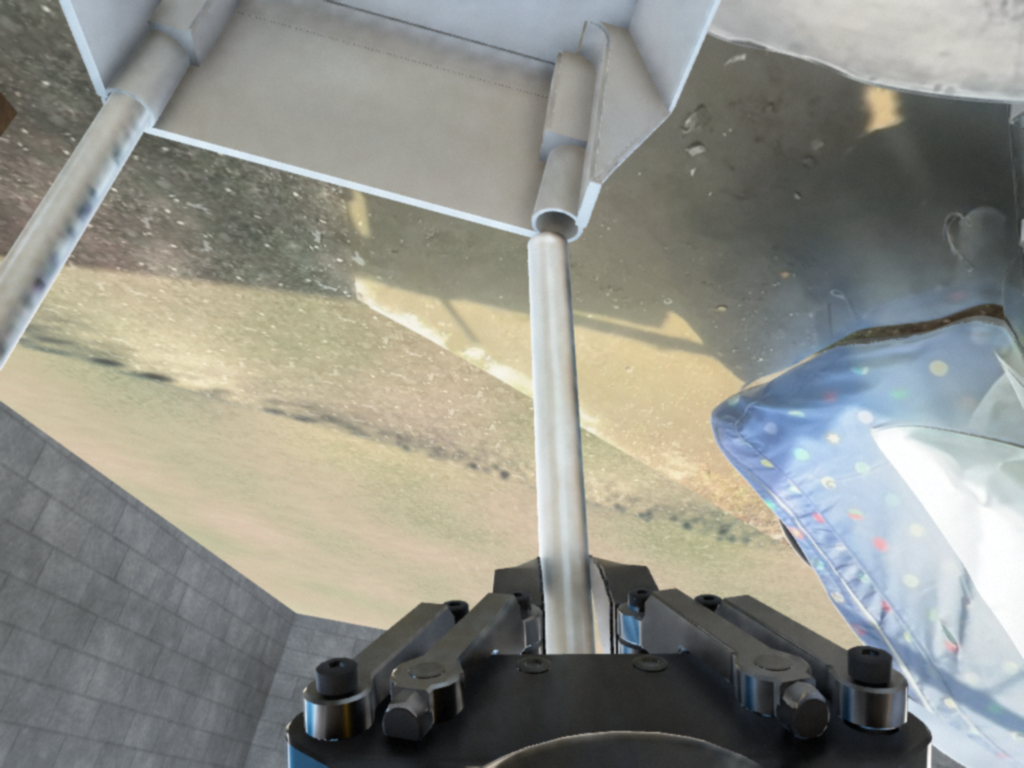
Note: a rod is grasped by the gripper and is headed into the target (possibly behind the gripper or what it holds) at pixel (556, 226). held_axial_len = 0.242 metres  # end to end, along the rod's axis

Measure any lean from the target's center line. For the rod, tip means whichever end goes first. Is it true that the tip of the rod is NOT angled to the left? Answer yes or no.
no
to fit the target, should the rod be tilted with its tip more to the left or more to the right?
right
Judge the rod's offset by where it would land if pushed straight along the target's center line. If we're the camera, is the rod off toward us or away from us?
away from us
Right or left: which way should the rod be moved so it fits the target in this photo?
right
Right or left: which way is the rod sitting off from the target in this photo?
left
